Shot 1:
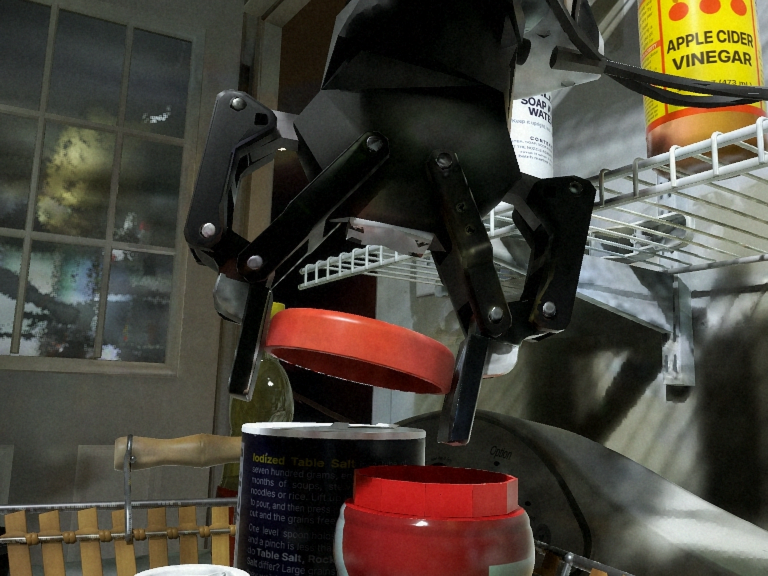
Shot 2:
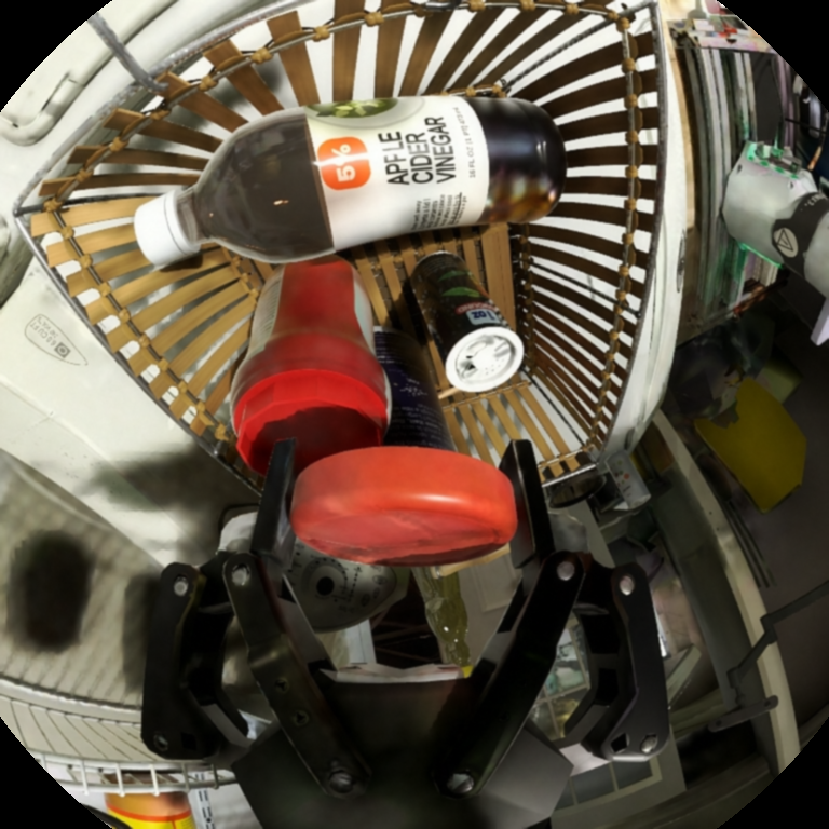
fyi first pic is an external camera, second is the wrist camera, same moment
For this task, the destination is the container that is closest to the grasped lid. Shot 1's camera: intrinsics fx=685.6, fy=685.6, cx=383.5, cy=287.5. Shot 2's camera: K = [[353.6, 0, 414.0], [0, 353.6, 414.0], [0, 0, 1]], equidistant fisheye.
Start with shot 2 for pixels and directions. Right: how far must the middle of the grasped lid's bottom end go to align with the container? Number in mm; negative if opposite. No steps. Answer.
-30
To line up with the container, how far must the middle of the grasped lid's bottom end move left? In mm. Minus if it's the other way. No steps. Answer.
30
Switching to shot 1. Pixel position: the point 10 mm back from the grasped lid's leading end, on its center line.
(362,344)
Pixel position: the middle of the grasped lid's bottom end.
(355,372)
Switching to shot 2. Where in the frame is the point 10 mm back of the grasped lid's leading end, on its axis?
(403,533)
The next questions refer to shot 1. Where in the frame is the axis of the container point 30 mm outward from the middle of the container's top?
(436,389)
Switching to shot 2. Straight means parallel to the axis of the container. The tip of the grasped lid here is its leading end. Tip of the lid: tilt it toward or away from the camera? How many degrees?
Away, 5°
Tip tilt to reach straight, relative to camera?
5° away from the camera.
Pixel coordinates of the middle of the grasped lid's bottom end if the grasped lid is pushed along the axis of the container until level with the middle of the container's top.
(387,417)
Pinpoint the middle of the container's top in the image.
(310,450)
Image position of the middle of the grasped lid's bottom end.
(404,502)
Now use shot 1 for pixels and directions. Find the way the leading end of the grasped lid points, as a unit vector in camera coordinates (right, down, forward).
[-0.22, 0.94, -0.24]
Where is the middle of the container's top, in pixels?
(434,473)
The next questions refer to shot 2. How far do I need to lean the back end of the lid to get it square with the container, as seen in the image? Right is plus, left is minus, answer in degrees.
11°
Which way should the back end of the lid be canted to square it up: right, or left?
It should be canted right.
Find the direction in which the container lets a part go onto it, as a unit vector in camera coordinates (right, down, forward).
[-0.19, -0.74, 0.65]
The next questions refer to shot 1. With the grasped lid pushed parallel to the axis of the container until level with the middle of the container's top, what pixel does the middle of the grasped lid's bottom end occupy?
(351,475)
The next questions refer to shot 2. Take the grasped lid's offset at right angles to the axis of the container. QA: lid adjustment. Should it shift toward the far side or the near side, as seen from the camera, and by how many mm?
Far side, 16 mm
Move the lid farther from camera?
Yes
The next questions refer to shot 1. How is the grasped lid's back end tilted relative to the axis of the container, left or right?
Right
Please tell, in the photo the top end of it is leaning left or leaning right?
right
